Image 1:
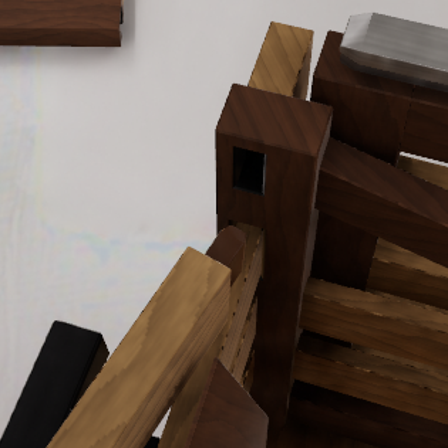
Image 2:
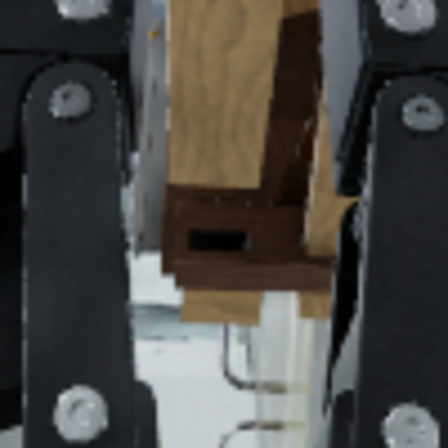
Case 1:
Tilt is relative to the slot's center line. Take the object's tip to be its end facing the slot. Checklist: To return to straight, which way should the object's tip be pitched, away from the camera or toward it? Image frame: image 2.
The tip should be pitched 14° toward the camera.
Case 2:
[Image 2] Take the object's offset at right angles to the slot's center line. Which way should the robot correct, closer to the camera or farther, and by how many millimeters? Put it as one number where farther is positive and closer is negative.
-2.6 mm
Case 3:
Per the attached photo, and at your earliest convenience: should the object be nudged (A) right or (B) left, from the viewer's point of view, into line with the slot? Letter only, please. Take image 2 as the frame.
A
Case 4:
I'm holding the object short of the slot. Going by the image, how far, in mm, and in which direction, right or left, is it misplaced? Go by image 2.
2.0 mm, left
